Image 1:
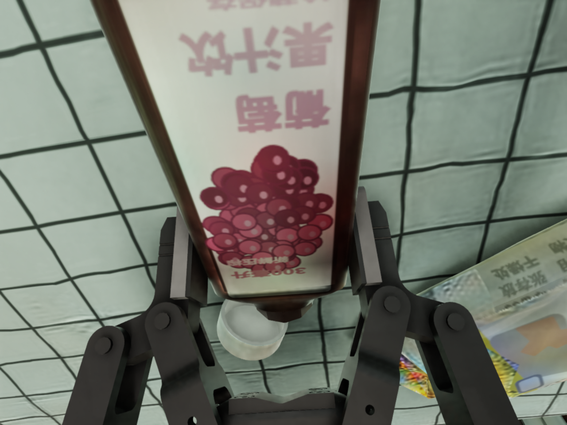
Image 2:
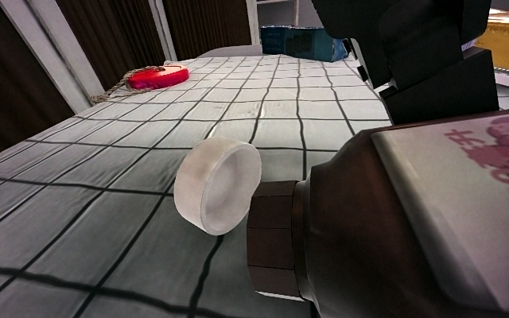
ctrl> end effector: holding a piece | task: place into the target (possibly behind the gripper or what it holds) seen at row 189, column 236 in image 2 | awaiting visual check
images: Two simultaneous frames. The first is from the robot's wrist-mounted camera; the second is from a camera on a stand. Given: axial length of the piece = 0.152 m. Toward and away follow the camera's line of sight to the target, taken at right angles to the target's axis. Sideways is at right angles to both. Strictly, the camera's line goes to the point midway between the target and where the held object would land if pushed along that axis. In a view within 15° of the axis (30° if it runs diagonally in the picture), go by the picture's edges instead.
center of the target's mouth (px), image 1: [255, 314]
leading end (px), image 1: [283, 293]
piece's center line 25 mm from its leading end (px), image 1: [280, 266]
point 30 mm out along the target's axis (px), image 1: [268, 276]
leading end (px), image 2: [266, 233]
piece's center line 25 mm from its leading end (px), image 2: [356, 236]
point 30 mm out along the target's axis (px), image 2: [311, 221]
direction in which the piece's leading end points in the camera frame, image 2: [-0.93, 0.11, 0.36]
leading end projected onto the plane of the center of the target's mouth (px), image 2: [218, 208]
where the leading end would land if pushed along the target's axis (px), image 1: [274, 317]
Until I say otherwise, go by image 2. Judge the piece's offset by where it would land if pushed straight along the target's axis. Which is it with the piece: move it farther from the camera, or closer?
Move it farther from the camera, 5.6 mm.
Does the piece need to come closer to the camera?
No.
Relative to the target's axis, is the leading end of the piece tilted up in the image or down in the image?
down
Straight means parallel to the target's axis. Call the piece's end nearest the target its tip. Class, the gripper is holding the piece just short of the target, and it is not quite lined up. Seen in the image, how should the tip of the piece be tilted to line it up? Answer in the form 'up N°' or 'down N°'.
up 23°
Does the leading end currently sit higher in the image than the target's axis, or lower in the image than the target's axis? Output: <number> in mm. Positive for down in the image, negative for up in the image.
9.1
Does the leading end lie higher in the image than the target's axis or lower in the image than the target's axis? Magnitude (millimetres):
9.1 mm lower
